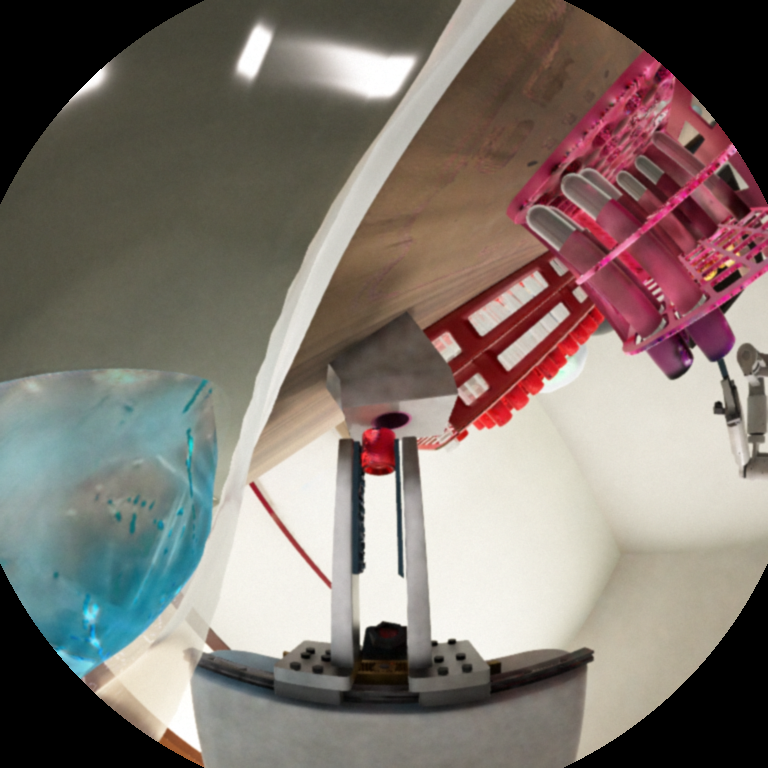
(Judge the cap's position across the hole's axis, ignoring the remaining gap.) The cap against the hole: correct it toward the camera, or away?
away
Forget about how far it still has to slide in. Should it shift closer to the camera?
No
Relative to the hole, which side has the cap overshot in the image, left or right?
Left
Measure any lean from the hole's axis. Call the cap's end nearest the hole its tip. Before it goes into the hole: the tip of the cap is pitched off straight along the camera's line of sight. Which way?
Away from the lens
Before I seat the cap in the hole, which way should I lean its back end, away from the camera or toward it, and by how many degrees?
Away from the camera, by 5 degrees.
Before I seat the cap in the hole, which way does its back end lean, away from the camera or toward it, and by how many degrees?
Toward the camera, by 5 degrees.
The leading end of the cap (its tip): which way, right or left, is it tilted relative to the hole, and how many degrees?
Right, 6°
